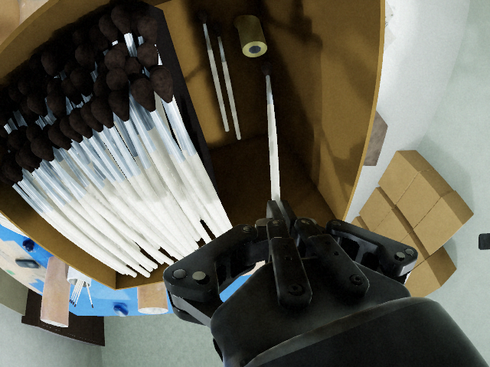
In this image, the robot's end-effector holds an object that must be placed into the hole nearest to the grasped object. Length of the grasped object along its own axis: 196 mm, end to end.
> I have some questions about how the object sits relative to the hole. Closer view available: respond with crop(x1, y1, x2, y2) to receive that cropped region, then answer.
crop(210, 0, 310, 100)
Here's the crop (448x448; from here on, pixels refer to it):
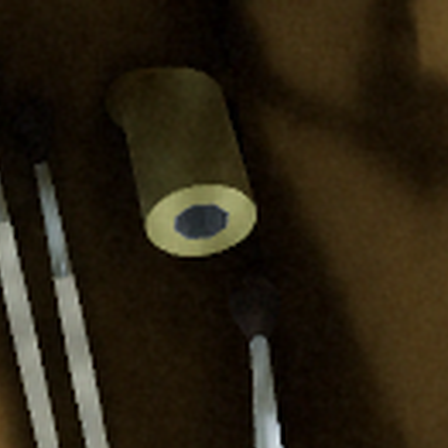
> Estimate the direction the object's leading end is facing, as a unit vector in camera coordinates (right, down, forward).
[-0.01, -0.97, 0.22]
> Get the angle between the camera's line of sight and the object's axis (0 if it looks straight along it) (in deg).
45 deg
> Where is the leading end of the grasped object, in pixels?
(253, 283)
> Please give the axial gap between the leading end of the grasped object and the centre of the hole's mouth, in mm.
23.8 mm
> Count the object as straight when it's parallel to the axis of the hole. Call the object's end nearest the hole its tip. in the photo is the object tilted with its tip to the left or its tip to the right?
right
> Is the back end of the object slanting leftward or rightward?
It slants leftward.
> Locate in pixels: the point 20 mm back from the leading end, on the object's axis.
(259, 341)
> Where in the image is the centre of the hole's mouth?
(201, 221)
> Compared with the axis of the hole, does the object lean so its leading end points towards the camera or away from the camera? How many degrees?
Away, 8 deg
